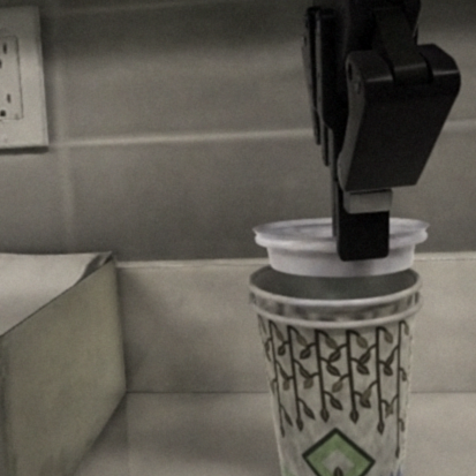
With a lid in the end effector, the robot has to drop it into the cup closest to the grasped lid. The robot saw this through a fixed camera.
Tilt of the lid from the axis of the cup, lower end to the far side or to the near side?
Near side

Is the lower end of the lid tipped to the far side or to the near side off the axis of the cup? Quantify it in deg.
Near side, 3°

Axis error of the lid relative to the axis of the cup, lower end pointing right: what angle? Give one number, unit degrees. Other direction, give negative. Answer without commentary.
0

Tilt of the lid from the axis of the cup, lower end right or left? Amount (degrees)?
0°

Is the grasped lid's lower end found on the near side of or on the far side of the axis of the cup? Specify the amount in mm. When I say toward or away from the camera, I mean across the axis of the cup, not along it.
Unclear from this view: somewhere between 1.0 mm to the near side and 9.0 mm to the far side. I'd look again from closer, or from another side.

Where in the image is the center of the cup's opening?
(332, 276)

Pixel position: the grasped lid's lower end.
(339, 263)

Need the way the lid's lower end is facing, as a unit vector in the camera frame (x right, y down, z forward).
[0.05, 1.00, 0.00]

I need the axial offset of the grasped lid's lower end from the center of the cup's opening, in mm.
5.4 mm

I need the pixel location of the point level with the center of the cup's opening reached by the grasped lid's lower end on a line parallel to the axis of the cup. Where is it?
(339, 273)

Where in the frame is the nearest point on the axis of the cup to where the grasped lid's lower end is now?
(331, 265)
